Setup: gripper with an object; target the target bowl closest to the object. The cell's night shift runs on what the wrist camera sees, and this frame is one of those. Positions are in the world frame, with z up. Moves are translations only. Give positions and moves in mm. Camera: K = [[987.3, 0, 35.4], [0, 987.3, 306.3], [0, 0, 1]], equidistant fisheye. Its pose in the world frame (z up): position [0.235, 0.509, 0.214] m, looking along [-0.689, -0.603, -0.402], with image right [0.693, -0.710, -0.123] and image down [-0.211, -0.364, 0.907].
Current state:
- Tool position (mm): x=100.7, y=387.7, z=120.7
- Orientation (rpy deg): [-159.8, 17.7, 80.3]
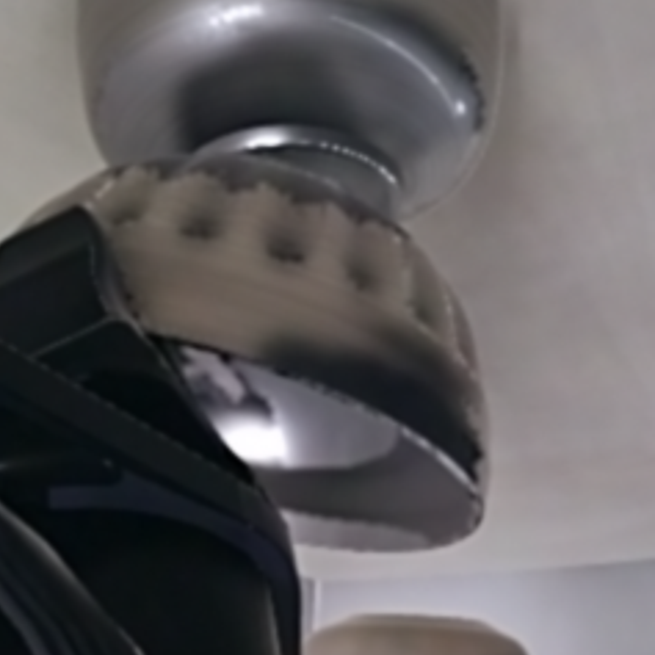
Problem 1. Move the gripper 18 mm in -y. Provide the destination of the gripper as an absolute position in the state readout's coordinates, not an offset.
x=100.7, y=369.7, z=120.7
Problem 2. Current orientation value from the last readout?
[-159.8, 17.7, 80.3]
